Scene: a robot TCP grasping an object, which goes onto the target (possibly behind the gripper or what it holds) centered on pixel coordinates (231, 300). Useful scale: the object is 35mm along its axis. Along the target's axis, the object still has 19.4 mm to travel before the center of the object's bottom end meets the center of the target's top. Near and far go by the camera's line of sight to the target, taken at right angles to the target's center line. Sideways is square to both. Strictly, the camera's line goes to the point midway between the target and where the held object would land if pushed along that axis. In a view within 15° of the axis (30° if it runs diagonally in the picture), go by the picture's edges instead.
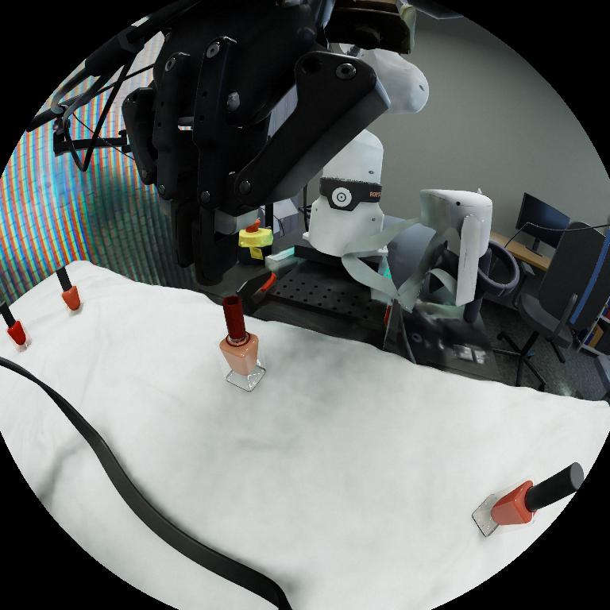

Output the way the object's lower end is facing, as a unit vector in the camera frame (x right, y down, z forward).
[-0.20, 0.72, 0.66]
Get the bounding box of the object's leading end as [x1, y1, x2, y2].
[195, 269, 223, 286]
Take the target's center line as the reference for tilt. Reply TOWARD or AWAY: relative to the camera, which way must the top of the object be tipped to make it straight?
AWAY
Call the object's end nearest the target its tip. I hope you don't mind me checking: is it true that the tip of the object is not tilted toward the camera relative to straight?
Yes
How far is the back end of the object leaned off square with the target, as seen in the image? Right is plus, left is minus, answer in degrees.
6°
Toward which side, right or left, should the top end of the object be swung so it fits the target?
left
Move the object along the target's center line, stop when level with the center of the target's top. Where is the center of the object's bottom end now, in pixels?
(215, 304)
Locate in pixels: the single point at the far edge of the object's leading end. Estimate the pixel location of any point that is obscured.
(209, 269)
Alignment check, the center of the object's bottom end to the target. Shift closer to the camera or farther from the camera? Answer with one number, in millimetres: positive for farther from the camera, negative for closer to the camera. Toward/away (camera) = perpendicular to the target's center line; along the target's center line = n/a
0.6
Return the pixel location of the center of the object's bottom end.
(209, 277)
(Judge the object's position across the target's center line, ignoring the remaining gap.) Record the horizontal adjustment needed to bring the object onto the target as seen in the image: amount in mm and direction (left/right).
10.8 mm right
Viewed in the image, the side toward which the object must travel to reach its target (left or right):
Right
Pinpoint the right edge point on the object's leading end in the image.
(223, 275)
